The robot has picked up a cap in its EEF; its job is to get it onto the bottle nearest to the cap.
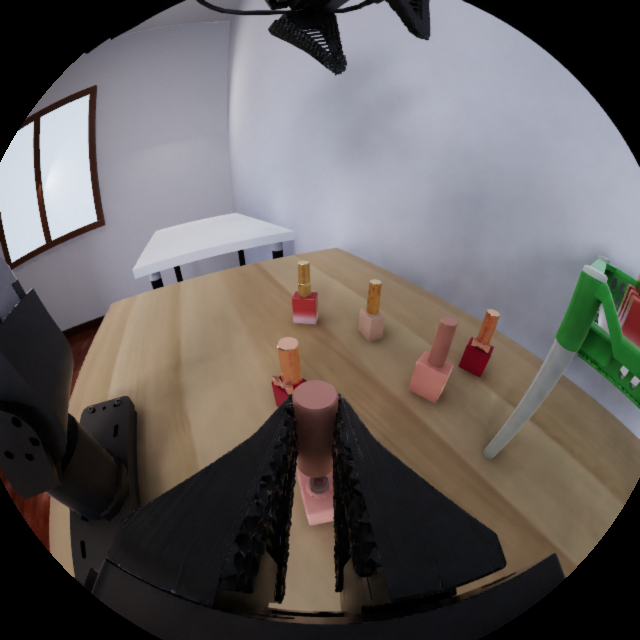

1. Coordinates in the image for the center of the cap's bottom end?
(315, 461)
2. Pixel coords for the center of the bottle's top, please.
(318, 481)
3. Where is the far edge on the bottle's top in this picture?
(318, 472)
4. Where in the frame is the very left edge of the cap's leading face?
(296, 462)
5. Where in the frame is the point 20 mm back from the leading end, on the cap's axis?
(315, 436)
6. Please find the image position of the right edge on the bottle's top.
(328, 480)
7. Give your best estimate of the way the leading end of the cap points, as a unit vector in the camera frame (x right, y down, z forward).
[-0.01, 0.90, 0.44]
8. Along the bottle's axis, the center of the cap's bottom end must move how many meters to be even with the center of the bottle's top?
0.0276 m
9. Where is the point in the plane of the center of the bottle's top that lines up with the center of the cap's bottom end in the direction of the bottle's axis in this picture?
(317, 481)
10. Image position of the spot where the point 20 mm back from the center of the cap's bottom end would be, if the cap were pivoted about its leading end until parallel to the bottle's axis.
(314, 440)
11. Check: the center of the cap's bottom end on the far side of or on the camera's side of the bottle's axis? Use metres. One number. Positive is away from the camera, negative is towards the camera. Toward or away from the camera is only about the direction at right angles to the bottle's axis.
-0.0003
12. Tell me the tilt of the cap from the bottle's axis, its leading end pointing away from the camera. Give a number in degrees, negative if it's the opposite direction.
-6
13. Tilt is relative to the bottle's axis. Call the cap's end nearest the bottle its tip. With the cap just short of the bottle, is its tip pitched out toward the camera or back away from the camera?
Out toward the camera
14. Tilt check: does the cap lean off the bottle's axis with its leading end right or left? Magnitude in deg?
2° left
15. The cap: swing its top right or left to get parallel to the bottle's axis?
left
